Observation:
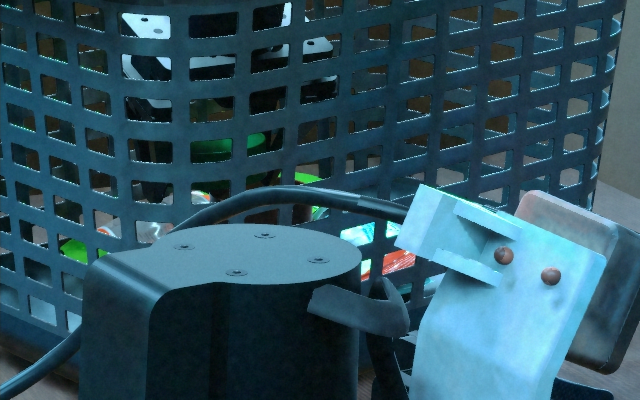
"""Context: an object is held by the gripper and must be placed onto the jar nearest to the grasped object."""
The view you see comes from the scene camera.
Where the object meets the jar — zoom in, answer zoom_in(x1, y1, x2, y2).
zoom_in(60, 0, 430, 370)
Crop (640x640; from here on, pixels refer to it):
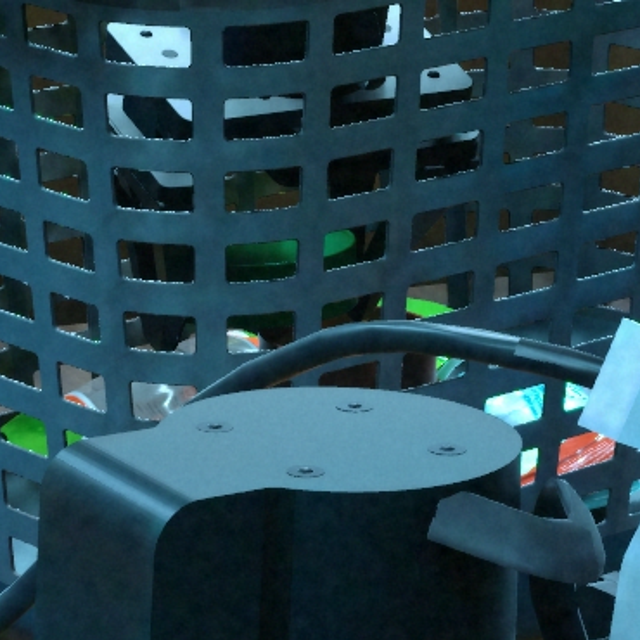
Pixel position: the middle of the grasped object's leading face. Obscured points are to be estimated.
[257, 302]
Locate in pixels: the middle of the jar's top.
[347, 329]
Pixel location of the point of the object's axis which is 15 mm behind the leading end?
[256, 257]
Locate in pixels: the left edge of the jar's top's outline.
[257, 329]
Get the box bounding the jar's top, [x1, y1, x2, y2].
[258, 304, 436, 355]
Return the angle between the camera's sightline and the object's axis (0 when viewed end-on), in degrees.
75°
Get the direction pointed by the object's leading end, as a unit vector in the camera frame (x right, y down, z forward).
[0.02, 0.96, 0.27]
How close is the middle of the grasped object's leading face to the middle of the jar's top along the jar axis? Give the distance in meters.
0.014 m
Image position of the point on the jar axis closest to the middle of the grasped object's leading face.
[347, 289]
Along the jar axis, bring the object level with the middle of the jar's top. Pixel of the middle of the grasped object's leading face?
[257, 342]
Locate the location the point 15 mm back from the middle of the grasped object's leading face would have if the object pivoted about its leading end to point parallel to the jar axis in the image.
[257, 258]
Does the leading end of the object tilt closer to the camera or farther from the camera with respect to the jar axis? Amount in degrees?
Closer, 1°
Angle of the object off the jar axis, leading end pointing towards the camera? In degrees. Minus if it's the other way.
1
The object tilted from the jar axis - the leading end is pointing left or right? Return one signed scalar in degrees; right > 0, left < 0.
1
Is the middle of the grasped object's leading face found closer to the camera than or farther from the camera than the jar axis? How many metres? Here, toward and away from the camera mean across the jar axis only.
Closer, 0.014 m
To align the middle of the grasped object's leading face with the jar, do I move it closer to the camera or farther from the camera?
Farther
